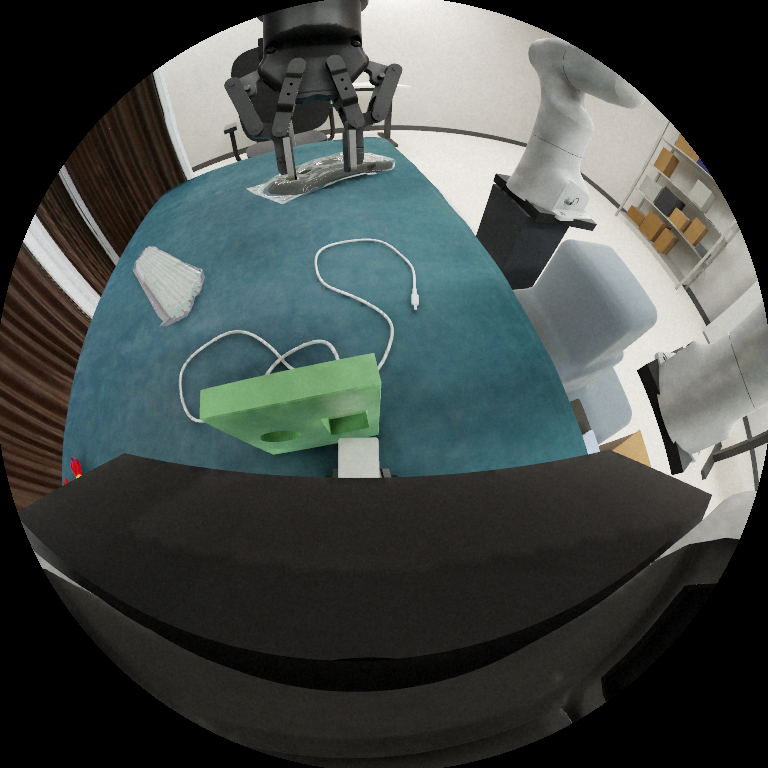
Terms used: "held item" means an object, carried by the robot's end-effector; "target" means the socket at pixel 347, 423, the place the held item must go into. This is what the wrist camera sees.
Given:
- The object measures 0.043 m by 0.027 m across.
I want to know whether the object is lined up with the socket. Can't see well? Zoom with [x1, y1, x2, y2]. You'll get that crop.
[300, 380, 410, 490]
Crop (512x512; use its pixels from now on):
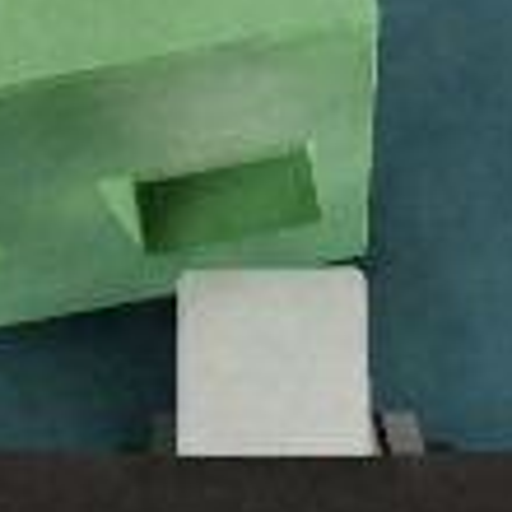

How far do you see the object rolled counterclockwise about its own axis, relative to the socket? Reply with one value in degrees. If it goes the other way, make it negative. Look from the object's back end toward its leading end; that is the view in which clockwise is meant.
1

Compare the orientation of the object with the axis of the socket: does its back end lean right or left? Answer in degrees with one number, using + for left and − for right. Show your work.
Leading end at (280, 297)
20 mm back along its center line: (282, 421)
If it were straight, that would be at (307, 419)
The difference has a component of 25.1 px left
At about 6.44 px/mm, that's 25.1 / 6.44 = 3.9 mm
Its back end leans asin(3.9 / 20) = 11° that way, so its leading end points right
So: 11

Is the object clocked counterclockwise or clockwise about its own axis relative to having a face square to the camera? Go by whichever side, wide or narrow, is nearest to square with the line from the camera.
counterclockwise

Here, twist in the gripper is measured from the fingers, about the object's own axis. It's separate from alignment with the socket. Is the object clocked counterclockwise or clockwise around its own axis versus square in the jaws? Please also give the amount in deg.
counterclockwise, 5 deg

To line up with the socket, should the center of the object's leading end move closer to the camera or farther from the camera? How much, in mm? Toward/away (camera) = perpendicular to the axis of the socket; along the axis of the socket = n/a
Hard to tell from this view: somewhere between 33.0 mm closer and 22.0 mm closer. A closer look or another angle would help.
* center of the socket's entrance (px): (220, 204)
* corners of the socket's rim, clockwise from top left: (92, 181), (315, 137), (322, 221), (146, 257)
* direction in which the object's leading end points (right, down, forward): [-0.03, -0.91, 0.42]
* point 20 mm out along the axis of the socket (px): (248, 341)
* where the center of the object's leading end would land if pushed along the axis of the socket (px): (268, 236)
